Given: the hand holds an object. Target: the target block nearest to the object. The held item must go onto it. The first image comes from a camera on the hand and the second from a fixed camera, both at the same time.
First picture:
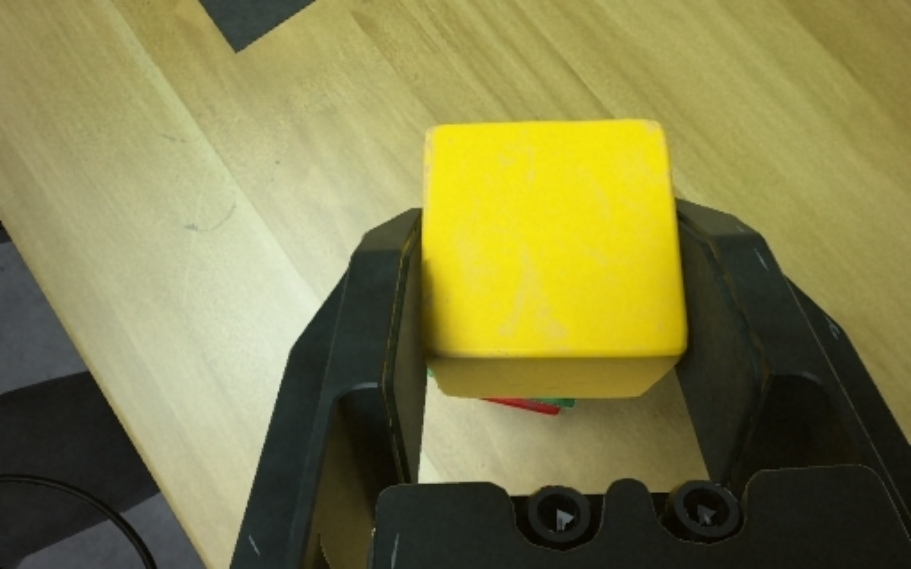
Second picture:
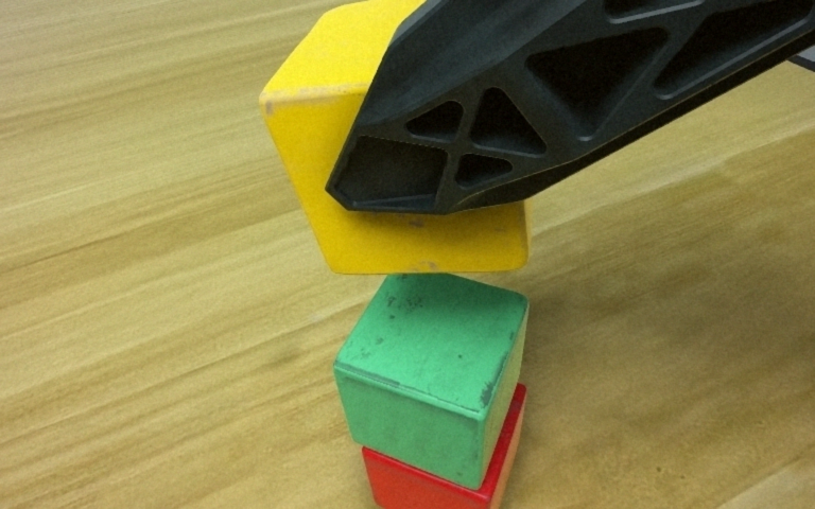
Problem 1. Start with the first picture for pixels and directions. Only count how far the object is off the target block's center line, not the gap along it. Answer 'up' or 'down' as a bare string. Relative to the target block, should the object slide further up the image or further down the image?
up
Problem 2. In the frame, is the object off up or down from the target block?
down
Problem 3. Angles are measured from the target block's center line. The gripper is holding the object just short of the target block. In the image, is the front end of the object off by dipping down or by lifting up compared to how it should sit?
down
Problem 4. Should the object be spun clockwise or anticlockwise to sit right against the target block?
clockwise
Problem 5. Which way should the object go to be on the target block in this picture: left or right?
left
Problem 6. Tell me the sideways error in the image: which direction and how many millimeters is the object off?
Right, 4.8 mm
